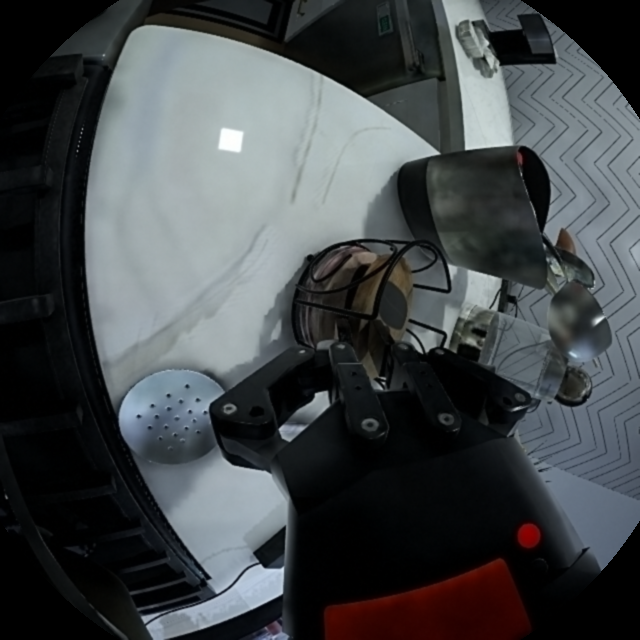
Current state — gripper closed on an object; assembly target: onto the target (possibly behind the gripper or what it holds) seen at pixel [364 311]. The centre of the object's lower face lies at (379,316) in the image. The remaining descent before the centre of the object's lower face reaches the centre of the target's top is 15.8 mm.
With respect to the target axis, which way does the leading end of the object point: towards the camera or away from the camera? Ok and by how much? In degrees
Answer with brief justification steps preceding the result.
Leading end at (379,316)
10 mm back along its center line: (391,319)
If it were straight, that would be at (389,319)
The difference has a component of 1.3 px away from the camera
At about 0.67 px/mm, that's 1.3 / 0.67 = 1.9 mm
Its tail end leans asin(1.9 / 10) = 11° that way, so its leading end points towards the camera
=> 11° towards
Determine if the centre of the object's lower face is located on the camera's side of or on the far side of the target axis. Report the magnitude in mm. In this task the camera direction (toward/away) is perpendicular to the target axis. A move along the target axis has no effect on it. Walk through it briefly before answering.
Leading end at (379,316), target at (364,311)
Gap along the axis ≈ 15.8 mm
Pushed straight on, it lands at (364,311)
Its miss has a component of 0.5 px away from the camera
Scale that way ≈ 0.73 px/mm
Offset = 0.5 / 0.73 = 0.7 mm
=> 0.7 mm to the far side
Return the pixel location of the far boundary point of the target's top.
(393,320)
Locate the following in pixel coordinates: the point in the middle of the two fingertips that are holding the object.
(356,333)
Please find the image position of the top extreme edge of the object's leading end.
(395,256)
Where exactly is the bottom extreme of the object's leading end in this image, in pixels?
(361,375)
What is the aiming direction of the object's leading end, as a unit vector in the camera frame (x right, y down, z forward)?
[-0.78, -0.26, 0.58]
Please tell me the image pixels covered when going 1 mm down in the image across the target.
1.2
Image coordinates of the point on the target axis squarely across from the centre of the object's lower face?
(379,316)
